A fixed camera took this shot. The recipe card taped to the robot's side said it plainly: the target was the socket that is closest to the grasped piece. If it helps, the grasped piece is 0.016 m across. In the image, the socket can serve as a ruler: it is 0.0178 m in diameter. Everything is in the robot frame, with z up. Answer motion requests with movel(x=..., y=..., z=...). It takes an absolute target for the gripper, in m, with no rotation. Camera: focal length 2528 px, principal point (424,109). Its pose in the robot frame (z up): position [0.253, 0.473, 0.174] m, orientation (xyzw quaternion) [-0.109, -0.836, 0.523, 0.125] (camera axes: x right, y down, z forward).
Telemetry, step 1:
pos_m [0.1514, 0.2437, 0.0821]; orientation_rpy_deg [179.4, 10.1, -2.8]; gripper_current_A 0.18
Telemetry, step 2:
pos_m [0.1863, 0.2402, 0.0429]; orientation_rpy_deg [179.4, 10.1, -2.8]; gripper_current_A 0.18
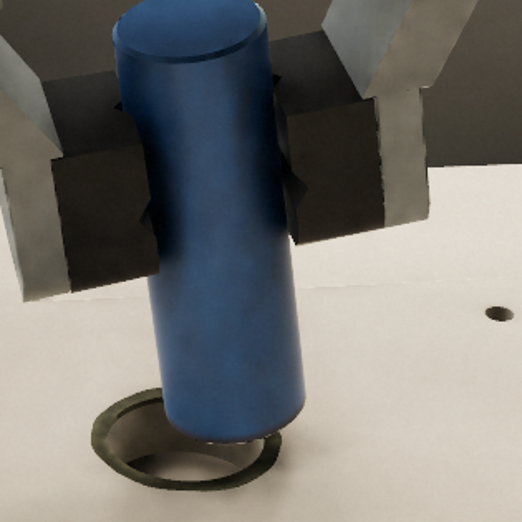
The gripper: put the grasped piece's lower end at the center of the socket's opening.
movel(x=0.1913, y=0.2381, z=0.0377)

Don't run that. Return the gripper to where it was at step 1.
movel(x=0.1514, y=0.2437, z=0.0821)

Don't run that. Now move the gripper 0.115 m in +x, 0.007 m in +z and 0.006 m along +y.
movel(x=0.3013, y=0.2462, z=0.0499)
